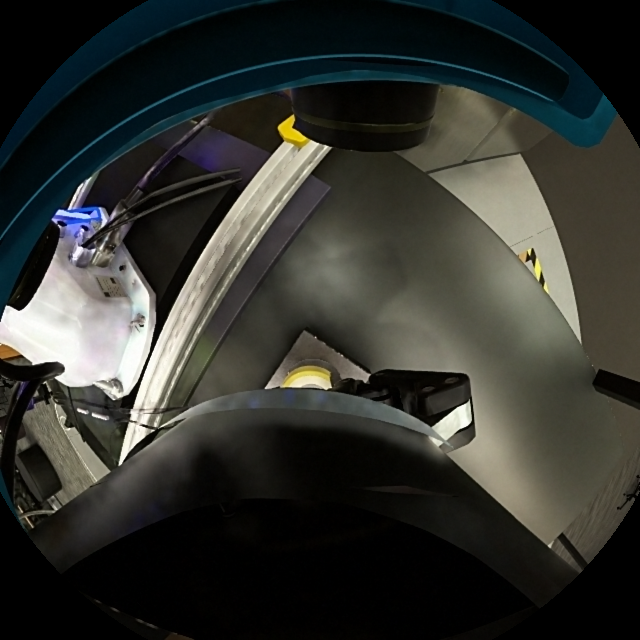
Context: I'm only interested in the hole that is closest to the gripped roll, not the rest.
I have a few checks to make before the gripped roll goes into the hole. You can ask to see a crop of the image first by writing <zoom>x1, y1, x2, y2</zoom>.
<zoom>250, 330, 350, 430</zoom>
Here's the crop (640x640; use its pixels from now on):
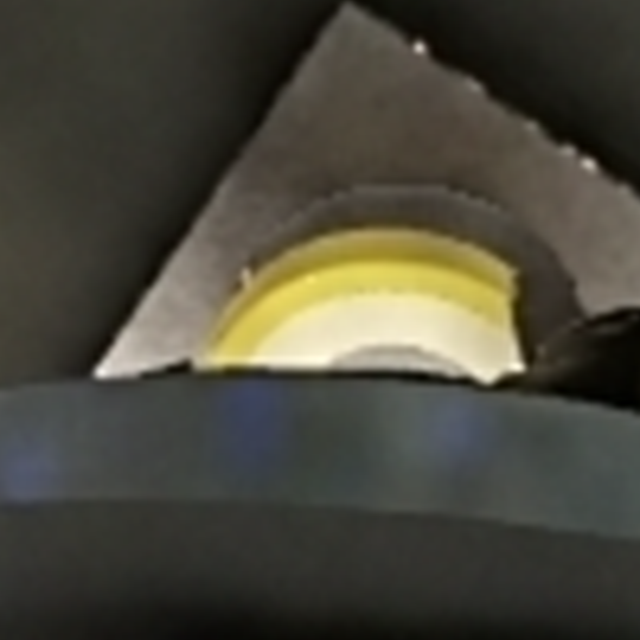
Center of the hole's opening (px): [408, 346]
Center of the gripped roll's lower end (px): [393, 390]
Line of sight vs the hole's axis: 20 degrees
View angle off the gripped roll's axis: 20 degrees
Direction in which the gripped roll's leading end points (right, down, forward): [-0.01, -0.07, 1.00]
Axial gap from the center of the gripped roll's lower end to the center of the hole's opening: 14.9 mm
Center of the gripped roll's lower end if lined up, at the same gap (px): [396, 388]
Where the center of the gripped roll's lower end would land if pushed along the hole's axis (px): [406, 348]
